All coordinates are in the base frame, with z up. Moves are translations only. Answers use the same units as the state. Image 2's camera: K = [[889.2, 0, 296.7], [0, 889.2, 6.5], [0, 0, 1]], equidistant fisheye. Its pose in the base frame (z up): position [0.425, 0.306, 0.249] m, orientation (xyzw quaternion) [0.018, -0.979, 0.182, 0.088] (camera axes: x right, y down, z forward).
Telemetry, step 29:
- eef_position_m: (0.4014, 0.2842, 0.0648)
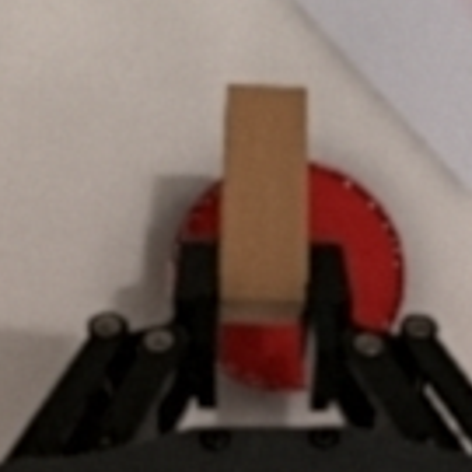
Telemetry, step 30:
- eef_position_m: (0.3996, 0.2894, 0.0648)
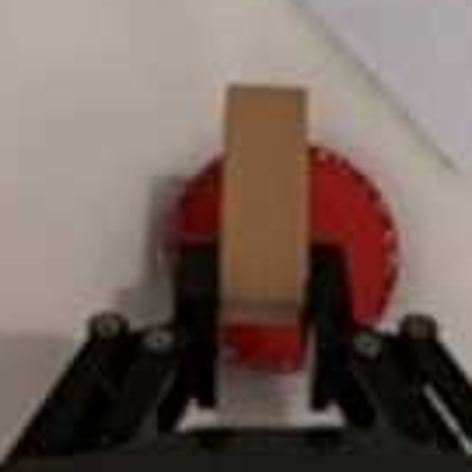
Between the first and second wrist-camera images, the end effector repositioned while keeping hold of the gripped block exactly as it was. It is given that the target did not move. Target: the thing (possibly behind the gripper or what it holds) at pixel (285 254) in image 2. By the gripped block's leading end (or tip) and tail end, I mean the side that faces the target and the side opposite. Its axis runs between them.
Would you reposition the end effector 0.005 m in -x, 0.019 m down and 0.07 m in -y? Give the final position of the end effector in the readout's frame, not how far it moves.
(0.3946, 0.2194, 0.0458)
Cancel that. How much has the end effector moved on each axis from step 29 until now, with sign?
(-0.0018, 0.0052, 0.0000)
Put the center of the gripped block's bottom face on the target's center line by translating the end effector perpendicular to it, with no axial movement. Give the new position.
(0.3872, 0.2922, 0.0648)
